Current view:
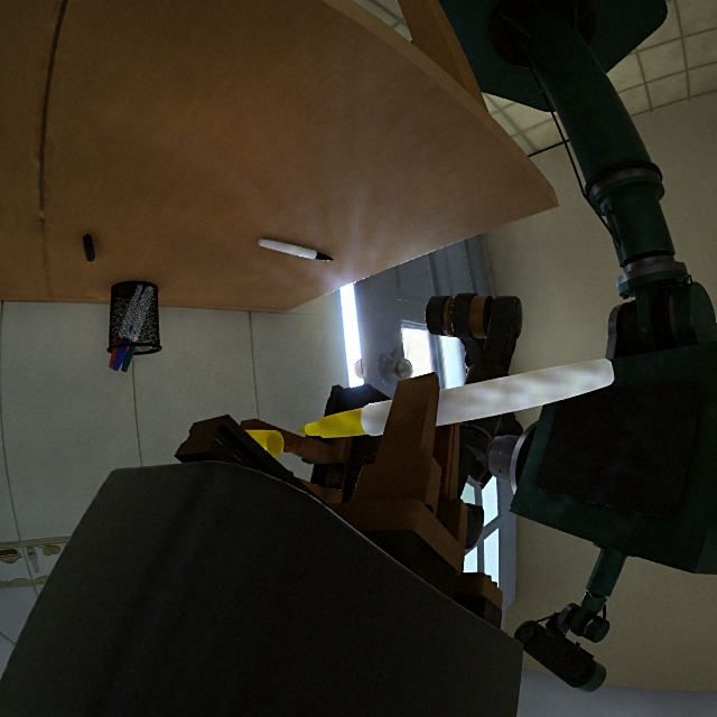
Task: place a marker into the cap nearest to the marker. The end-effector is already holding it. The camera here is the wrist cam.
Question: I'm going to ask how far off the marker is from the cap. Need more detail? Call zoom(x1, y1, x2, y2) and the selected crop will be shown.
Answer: zoom(200, 360, 380, 540)
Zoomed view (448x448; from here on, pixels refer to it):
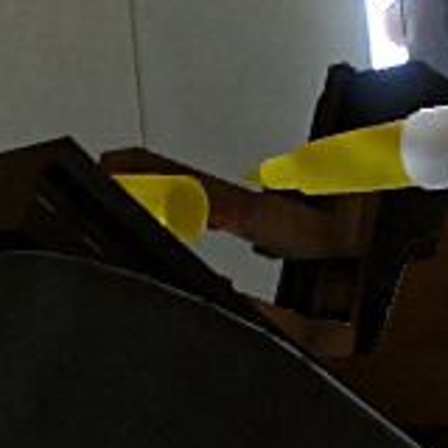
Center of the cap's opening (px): (186, 208)
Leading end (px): (244, 177)
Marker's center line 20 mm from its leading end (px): (336, 164)
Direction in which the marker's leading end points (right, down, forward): [-0.83, 0.23, 0.52]
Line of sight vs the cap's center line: 47°
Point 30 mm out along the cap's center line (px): (309, 210)
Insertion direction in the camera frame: [-0.86, 0.12, 0.49]
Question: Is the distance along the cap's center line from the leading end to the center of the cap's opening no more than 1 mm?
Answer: No
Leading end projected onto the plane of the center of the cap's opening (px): (146, 178)
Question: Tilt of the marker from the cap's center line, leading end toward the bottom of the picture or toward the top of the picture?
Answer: Down
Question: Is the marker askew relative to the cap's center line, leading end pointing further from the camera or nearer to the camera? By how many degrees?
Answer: 3° further
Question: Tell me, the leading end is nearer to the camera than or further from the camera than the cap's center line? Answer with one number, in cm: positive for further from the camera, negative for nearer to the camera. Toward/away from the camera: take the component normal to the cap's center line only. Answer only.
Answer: -1.13
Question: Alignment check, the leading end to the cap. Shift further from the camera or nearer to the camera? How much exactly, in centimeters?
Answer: 1.13 cm further
